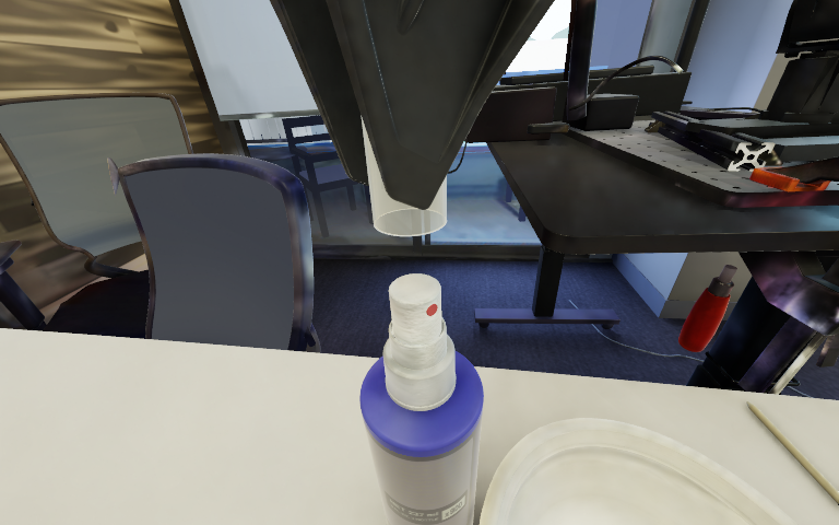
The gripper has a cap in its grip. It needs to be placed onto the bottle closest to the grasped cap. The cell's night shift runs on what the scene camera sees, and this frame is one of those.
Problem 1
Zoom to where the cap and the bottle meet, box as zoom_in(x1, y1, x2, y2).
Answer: zoom_in(330, 180, 500, 350)
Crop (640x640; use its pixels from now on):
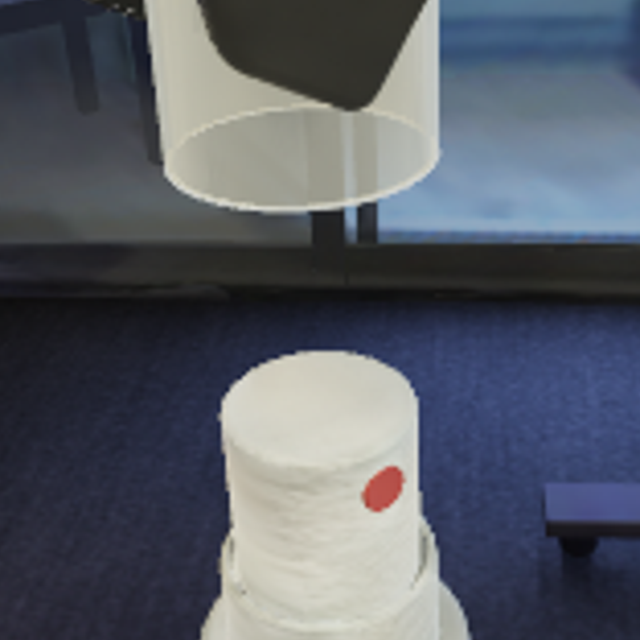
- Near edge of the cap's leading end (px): [306, 212]
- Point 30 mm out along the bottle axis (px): [293, 66]
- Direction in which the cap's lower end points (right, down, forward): [0.04, 0.87, 0.50]
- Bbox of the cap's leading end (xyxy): [164, 106, 439, 212]
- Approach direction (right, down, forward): [0.05, 0.87, 0.50]
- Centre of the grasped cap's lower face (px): [301, 154]
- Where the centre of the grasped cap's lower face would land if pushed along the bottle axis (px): [318, 378]
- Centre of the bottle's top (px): [318, 400]
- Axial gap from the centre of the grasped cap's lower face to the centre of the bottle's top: 21.6 mm
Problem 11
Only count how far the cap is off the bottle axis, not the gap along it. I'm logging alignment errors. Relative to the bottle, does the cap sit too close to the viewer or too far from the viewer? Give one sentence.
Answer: It sits too far from the viewer.
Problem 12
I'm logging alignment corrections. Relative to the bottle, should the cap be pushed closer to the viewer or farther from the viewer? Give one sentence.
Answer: It should be pushed closer to the viewer.
